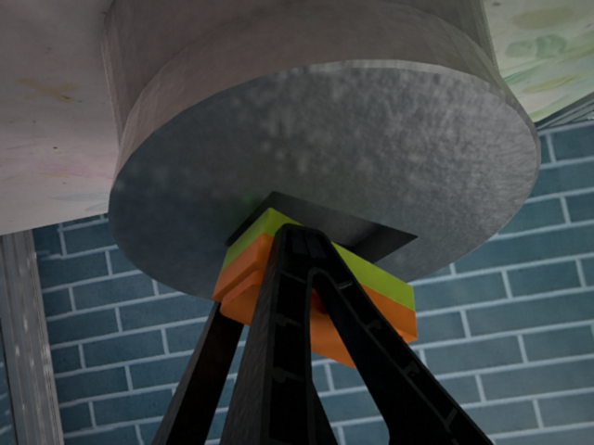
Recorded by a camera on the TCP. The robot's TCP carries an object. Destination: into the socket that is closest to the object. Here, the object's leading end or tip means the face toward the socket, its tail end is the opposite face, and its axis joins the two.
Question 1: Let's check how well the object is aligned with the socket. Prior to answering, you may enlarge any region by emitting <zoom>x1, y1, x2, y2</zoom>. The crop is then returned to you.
<zoom>120, 95, 470, 445</zoom>
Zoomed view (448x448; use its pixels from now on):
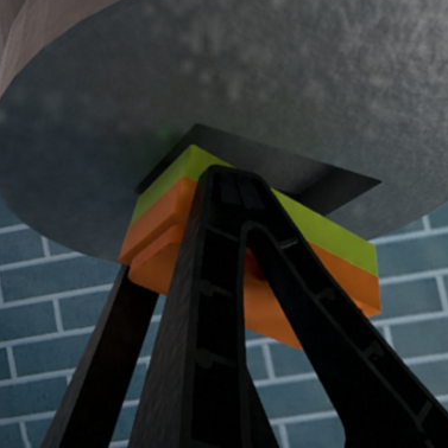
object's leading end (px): (257,222)
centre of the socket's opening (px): (263,186)
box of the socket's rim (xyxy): [131, 122, 383, 227]
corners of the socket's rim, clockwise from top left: (196,122), (383,181), (305,227), (131,192)
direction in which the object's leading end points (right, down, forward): [0.13, -0.75, 0.65]
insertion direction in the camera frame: [-0.11, -0.84, 0.53]
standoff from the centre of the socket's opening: 11.2 mm
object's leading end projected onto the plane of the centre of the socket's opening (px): (252,188)
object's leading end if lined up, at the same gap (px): (269,220)
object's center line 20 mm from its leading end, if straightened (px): (269,291)
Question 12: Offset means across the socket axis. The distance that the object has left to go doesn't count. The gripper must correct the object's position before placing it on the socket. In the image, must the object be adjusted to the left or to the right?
To the right
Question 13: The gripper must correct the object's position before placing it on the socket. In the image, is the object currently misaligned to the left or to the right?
To the left
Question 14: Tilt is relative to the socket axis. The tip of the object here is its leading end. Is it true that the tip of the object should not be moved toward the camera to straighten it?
No
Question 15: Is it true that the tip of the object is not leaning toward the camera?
Yes
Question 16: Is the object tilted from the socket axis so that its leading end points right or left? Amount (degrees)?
right, 13°
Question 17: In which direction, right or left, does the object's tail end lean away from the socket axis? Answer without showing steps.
left
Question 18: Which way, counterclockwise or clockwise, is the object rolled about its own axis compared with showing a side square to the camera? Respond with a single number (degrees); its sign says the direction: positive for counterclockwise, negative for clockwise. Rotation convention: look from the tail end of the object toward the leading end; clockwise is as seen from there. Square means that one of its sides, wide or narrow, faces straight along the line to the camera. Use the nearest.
-34
